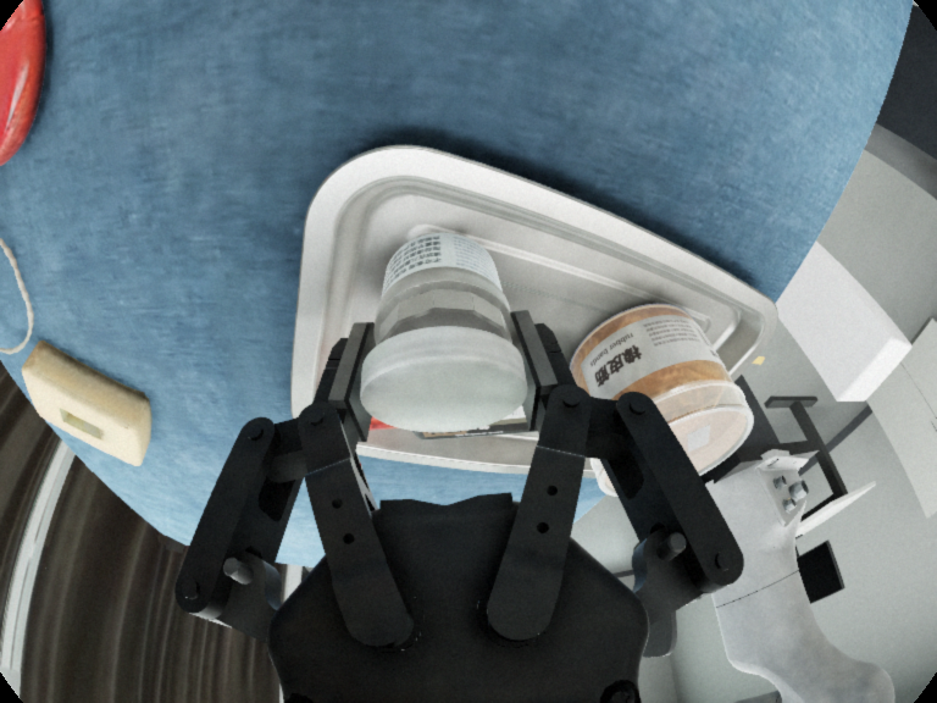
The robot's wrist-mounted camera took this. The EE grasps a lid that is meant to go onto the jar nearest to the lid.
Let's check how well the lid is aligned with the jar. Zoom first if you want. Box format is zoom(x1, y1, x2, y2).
zoom(260, 250, 530, 520)
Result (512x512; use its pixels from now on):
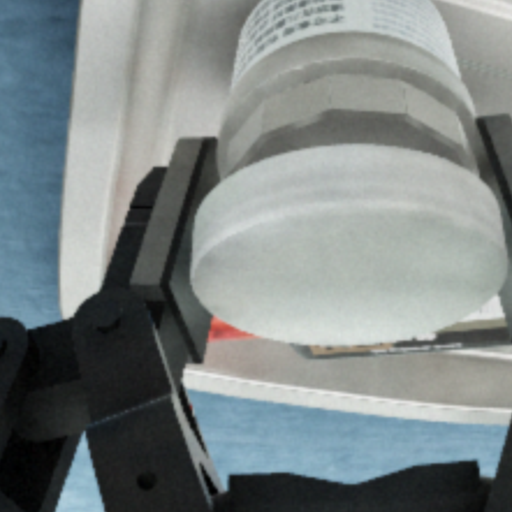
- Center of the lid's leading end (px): (347, 233)
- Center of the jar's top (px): (352, 210)
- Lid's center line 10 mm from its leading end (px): (350, 286)
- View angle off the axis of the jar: 47.1°
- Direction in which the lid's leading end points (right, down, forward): [-0.07, -0.84, 0.53]
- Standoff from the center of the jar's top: 5.4 mm
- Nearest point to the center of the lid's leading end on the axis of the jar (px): (353, 233)
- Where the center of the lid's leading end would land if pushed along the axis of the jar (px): (346, 210)

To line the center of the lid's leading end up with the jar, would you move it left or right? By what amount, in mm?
1.0 mm right

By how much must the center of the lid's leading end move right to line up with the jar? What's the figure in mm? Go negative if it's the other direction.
1.0

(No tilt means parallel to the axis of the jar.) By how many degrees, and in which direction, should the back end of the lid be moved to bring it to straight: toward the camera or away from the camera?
11.8°, toward the camera

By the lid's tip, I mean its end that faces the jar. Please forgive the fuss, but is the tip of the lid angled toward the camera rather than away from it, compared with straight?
Yes
